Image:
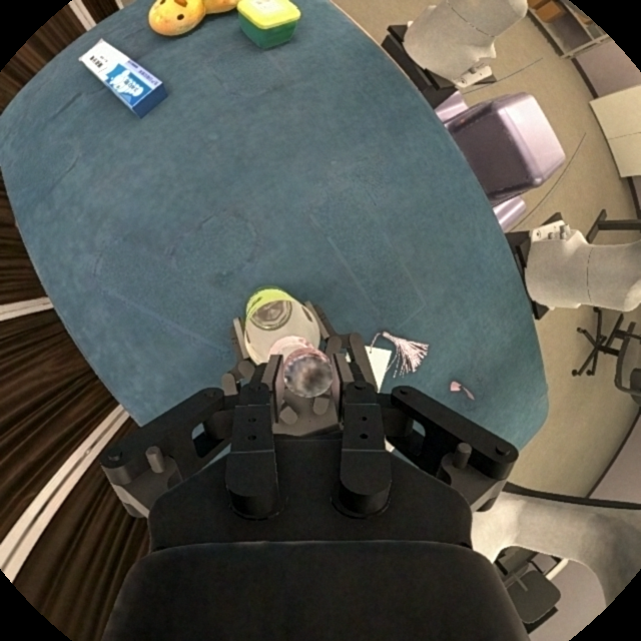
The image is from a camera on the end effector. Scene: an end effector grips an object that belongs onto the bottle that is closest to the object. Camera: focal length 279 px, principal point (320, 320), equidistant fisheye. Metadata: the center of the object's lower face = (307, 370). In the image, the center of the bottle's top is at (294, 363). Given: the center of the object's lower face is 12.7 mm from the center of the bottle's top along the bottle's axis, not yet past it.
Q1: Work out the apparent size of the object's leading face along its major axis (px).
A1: 49
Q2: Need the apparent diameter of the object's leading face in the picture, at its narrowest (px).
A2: 44
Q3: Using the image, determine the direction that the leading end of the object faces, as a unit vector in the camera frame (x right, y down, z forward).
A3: [-0.04, -0.27, 0.96]
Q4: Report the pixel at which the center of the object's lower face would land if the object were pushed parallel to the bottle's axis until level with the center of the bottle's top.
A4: (304, 363)
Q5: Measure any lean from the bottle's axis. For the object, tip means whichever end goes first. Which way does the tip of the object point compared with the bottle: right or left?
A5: Right
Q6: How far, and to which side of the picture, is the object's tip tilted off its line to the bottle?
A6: 10° to the right
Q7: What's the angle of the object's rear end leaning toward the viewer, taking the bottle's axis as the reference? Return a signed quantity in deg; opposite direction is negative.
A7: -3
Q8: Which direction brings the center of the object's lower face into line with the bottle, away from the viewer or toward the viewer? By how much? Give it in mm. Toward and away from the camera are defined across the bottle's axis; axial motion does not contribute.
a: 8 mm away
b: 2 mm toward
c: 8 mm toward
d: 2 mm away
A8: b
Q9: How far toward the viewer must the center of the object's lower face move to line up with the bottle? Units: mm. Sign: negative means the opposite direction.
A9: 2
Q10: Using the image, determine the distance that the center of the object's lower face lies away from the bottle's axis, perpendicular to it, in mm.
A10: 6
